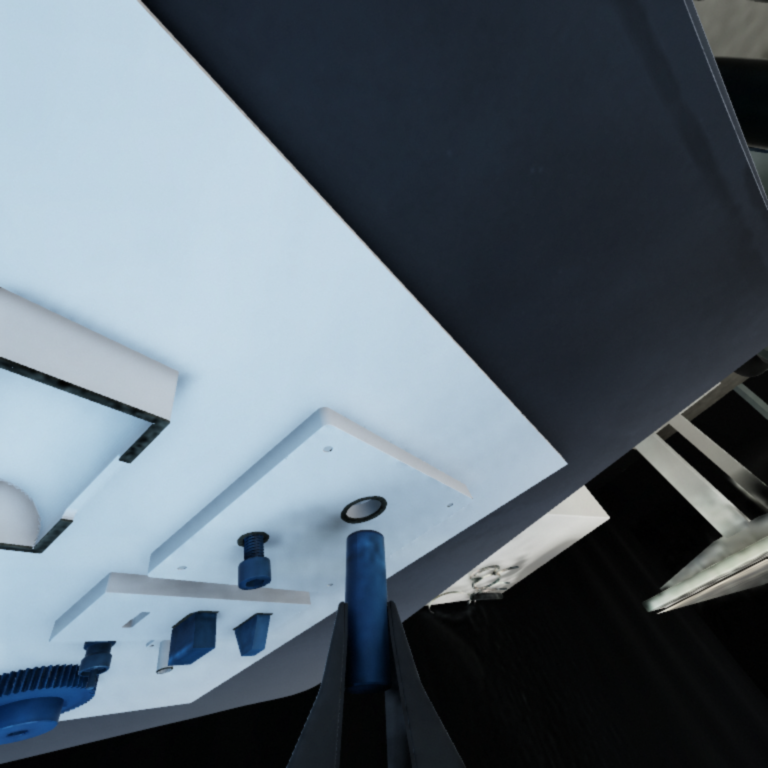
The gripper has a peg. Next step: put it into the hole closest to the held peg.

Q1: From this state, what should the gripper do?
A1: Swing the peg's rear end 13° right and 3° to the far side, pivoting on its leading end. Move the peg 3 mm right and 5 mm to the far side. Then slide it straight in.
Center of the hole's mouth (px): (364,510)
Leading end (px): (365,538)
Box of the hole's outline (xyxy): [346, 499, 381, 520]
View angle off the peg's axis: 64°
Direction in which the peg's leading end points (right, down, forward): [-0.05, -0.66, 0.75]
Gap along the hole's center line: 15 mm
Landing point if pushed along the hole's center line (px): (357,506)
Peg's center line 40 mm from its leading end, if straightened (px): (393,648)
